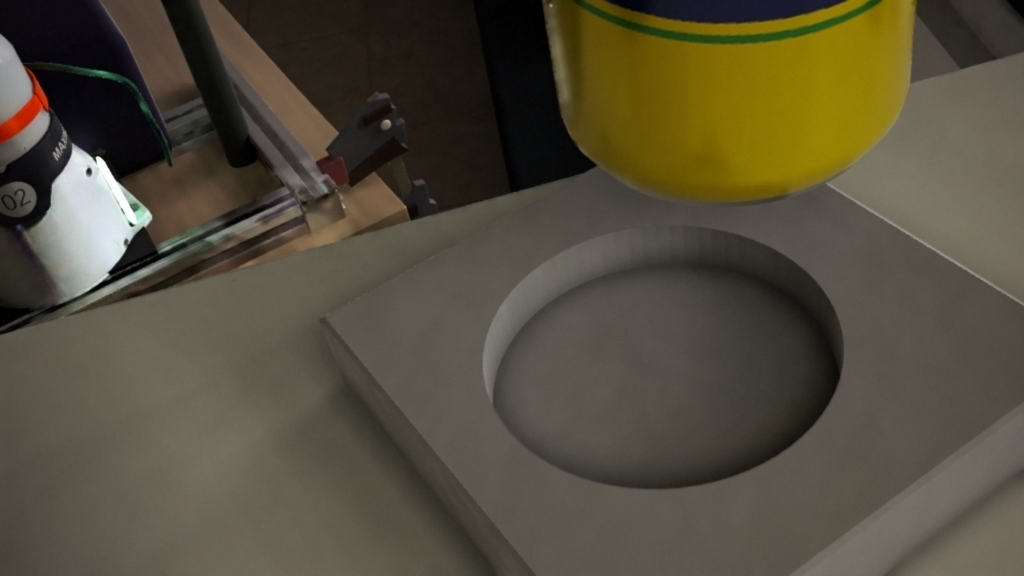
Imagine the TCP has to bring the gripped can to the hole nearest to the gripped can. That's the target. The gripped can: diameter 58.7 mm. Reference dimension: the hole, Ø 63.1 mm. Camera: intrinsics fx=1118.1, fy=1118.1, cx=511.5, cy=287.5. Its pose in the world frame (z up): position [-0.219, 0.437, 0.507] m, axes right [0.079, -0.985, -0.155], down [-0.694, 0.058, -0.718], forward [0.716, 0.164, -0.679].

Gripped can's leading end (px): [730, 119]
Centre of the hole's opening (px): [658, 342]
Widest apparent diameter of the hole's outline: 361 px
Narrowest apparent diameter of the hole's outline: 262 px
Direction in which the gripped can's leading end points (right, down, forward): [0.16, 0.73, 0.66]
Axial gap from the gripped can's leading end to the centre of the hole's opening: 27.1 mm
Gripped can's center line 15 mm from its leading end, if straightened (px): [728, 46]
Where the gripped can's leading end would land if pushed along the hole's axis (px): [733, 234]
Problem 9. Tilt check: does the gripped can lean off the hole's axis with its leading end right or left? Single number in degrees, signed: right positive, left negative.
1
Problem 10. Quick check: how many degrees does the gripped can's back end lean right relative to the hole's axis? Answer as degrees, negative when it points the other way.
-1
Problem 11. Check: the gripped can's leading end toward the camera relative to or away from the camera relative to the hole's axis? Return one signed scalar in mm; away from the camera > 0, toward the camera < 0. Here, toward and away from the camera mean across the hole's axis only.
27.4
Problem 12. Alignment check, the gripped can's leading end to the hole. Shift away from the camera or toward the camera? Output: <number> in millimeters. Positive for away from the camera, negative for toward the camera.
-27.4
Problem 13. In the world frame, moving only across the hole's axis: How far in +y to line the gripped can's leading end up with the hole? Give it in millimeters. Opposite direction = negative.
14.8
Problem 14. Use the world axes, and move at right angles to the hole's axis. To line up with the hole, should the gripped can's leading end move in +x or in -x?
-x
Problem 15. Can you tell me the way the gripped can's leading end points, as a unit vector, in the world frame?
[-0.02, -0.01, -1.00]
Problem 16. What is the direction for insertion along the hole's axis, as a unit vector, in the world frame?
[0.00, 0.00, -1.00]
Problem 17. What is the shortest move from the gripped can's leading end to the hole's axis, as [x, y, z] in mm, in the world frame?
[-27.5, 14.8, 0.0]
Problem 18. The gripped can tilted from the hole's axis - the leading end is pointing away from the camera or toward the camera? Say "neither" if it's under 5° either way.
neither
